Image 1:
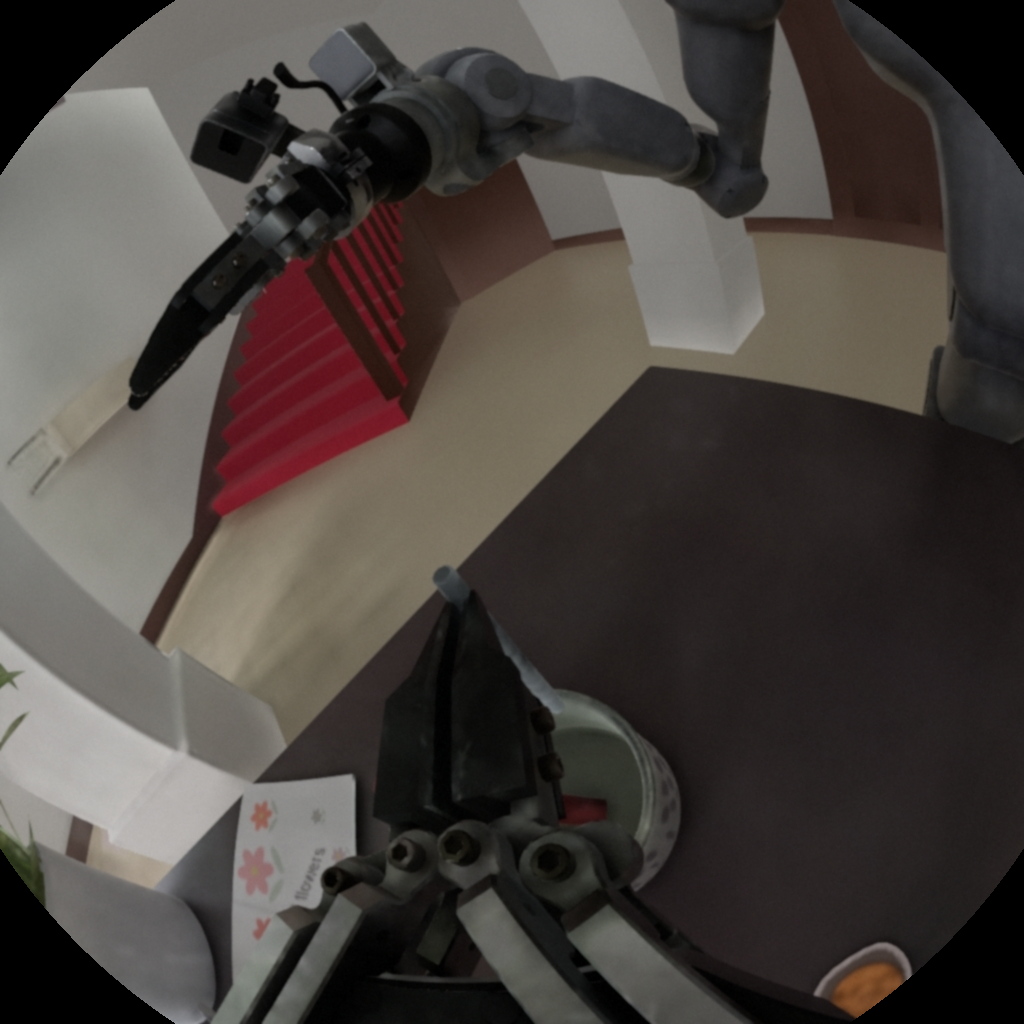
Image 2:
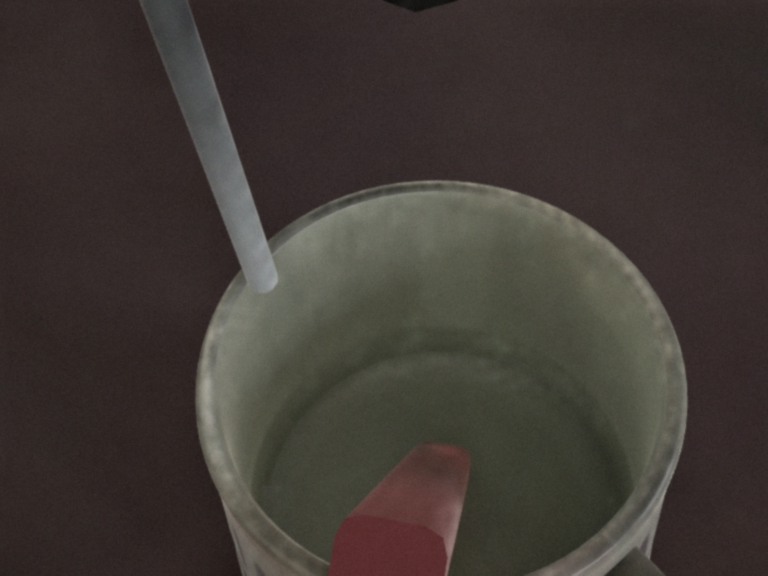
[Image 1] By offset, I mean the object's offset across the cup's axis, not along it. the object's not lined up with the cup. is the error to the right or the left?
to the right
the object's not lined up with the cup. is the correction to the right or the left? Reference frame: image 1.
to the left
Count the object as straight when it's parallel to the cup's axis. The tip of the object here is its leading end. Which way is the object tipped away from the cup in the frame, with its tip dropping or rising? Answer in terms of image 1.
dropping
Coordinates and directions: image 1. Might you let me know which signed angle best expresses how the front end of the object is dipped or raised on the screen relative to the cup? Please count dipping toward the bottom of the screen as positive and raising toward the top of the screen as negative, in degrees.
+1.6°
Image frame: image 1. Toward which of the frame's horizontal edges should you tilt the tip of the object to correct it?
Toward the top edge
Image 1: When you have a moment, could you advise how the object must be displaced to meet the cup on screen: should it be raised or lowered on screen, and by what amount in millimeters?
Lowered, 36.4 mm
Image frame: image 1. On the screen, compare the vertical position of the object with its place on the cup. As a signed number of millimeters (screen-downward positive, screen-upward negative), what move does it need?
+36.4 mm
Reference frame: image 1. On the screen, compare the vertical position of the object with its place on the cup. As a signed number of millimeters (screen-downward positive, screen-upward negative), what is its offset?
-36.4 mm
